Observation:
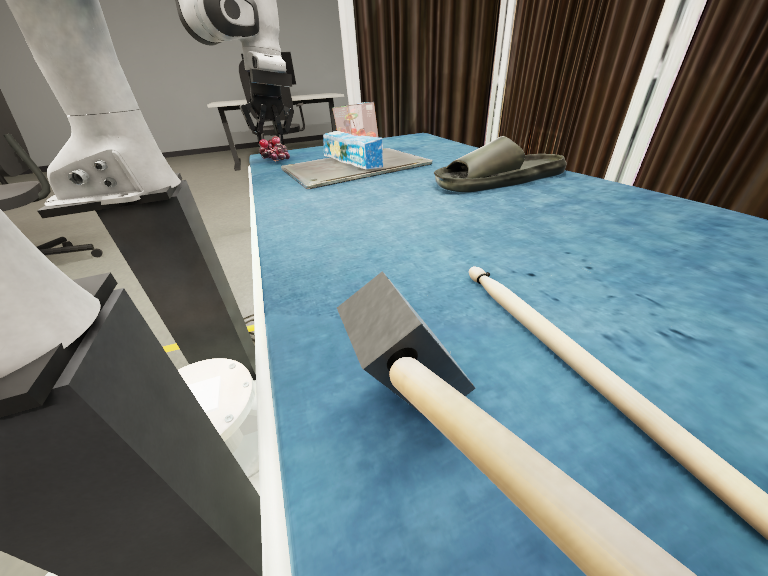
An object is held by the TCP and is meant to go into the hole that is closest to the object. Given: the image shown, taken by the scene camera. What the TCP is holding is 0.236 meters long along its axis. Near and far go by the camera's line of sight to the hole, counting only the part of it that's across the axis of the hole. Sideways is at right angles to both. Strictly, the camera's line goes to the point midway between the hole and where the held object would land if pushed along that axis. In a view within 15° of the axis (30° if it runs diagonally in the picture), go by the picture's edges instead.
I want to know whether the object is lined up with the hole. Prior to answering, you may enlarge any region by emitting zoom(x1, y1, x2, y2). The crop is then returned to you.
zoom(320, 300, 520, 500)
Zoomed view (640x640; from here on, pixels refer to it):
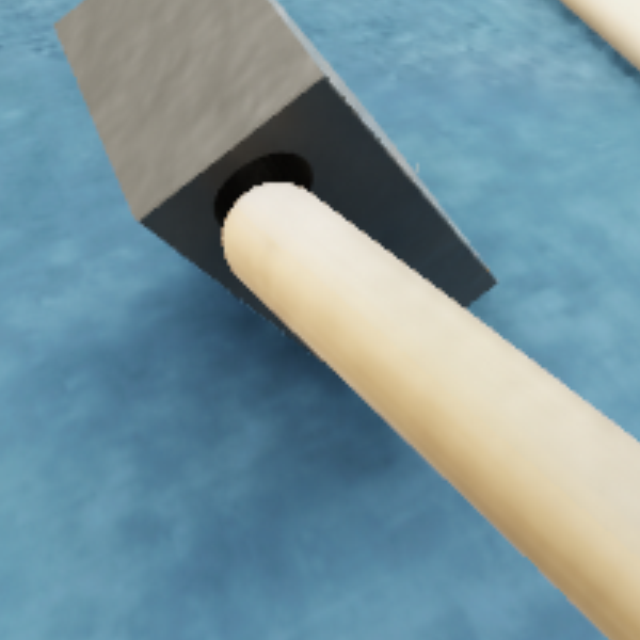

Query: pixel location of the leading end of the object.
(255, 218)

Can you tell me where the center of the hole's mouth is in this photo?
(263, 193)

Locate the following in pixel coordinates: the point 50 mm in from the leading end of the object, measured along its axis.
(536, 474)

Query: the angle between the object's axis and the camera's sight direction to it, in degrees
46°

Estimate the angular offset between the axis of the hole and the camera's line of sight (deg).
52°

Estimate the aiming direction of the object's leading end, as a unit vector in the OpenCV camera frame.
[-0.50, -0.28, 0.82]

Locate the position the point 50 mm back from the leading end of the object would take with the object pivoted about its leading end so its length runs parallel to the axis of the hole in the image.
(456, 583)

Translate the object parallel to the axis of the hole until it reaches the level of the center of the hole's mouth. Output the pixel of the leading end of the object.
(238, 188)

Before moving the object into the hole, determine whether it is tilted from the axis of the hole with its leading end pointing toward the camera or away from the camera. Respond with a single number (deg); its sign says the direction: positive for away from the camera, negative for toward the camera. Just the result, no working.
+8

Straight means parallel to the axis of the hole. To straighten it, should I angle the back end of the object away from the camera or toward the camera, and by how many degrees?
Away from the camera, 8 degrees

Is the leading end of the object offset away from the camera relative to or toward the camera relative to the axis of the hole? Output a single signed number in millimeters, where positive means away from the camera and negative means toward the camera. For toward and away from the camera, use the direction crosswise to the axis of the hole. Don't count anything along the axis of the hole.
-3.9

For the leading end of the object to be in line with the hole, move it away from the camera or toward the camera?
Away

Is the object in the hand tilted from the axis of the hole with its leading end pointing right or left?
Left
